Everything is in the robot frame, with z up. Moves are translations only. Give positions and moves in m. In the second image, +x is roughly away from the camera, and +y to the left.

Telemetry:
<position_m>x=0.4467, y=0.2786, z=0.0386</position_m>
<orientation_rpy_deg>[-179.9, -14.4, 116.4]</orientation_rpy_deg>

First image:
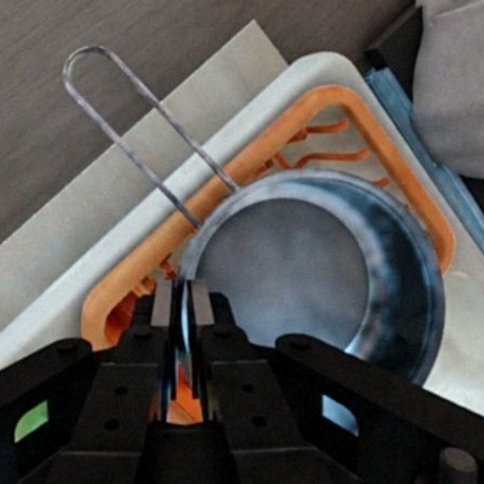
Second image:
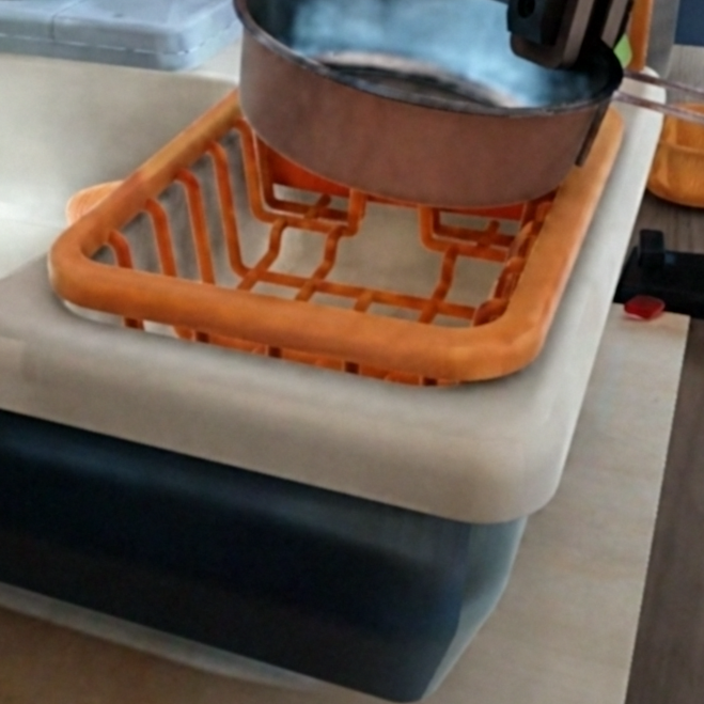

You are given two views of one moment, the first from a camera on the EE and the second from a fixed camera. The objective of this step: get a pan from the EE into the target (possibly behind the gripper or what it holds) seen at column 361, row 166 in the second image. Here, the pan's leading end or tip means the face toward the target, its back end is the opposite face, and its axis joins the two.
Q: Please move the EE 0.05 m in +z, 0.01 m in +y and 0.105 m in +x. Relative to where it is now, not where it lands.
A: x=0.1050, y=0.0100, z=0.0500
